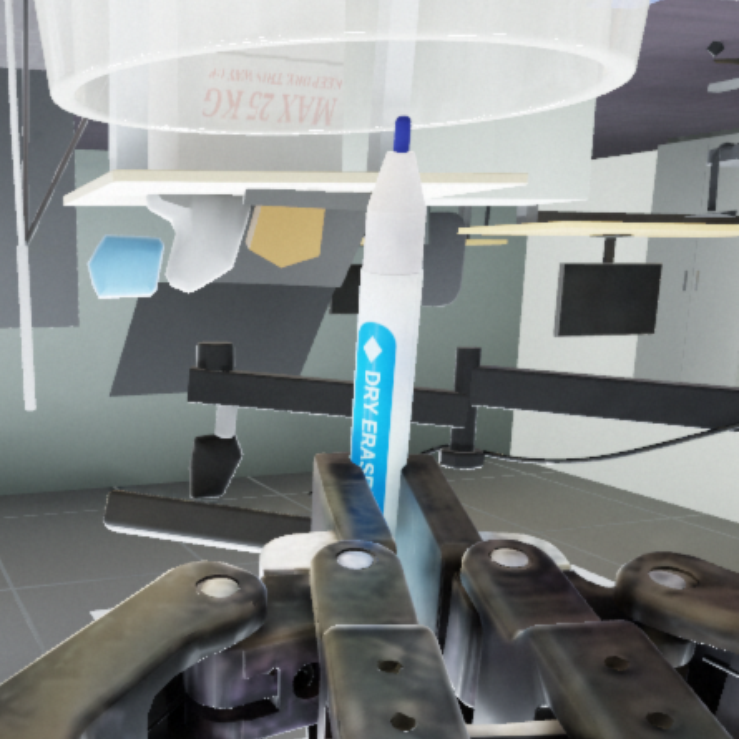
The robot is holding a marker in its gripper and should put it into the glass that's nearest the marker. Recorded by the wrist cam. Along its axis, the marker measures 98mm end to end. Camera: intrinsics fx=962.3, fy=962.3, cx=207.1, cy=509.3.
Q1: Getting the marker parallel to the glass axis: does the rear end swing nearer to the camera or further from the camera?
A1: Nearer

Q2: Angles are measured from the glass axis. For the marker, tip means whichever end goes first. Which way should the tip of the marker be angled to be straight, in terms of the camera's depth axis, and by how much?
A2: Away from the camera, 11°

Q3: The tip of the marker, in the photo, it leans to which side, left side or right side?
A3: right

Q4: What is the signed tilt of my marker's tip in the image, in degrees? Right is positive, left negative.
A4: 2°

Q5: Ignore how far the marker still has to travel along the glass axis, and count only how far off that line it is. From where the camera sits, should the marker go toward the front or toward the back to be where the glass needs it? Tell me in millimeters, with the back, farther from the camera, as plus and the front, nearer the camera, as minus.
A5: -5.9 mm

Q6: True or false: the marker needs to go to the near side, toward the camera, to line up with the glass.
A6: True
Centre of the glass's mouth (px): (332, 99)
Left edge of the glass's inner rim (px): (84, 110)
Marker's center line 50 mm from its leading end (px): (380, 436)
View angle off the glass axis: 81 deg
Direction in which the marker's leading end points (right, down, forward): [-0.01, -0.90, -0.44]
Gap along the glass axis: 1.7 mm
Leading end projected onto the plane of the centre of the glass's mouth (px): (404, 102)
